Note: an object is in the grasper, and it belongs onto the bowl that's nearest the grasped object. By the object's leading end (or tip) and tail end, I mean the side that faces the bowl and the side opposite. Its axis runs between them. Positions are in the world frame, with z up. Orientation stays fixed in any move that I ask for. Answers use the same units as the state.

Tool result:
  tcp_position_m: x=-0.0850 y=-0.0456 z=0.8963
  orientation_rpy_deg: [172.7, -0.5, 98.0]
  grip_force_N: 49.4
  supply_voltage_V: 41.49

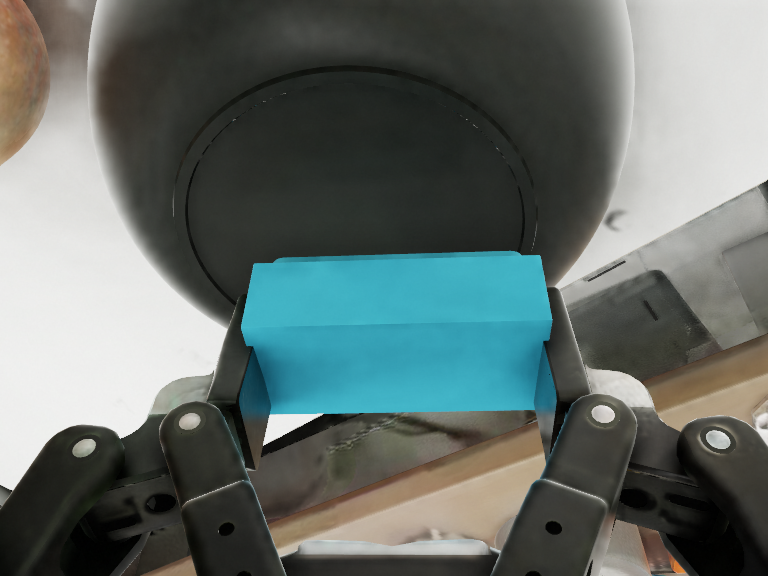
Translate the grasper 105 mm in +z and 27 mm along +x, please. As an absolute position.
x=-0.0580 y=-0.0456 z=1.0013
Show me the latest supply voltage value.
41.49 V
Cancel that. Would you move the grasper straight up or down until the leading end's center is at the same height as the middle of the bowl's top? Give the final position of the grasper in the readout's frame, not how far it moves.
x=-0.0850 y=-0.0456 z=0.8738
